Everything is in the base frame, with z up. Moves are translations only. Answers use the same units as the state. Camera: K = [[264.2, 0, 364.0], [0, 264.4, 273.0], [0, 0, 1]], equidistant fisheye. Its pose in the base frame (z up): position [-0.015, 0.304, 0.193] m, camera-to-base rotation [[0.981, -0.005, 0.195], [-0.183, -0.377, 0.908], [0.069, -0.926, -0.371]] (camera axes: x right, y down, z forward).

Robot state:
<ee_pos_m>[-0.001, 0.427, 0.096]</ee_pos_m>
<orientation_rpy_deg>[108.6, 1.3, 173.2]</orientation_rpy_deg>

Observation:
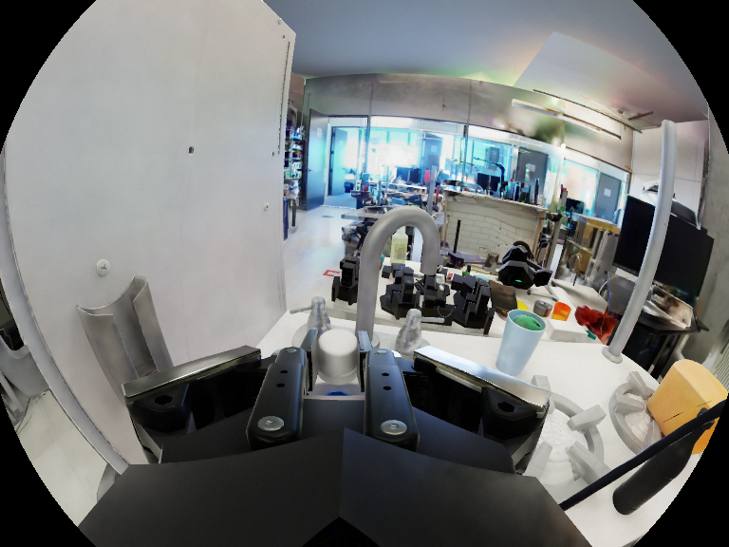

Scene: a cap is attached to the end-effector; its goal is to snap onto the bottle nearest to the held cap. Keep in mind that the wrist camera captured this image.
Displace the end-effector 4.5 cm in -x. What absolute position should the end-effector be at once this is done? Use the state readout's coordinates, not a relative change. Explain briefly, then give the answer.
Now at [-0.001, 0.427, 0.096]
Move by [-0.045, 0.000, 0.000]
x: -0.001 - 0.045 = -0.046
y: 0.427 + 0.000 = 0.427
z: 0.096 + 0.000 = 0.096
Answer: [-0.046, 0.427, 0.096]

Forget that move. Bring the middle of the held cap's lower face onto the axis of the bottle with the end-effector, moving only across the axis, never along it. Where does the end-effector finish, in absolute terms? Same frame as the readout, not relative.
[-0.001, 0.426, 0.096]

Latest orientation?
[108.6, 1.3, 173.2]
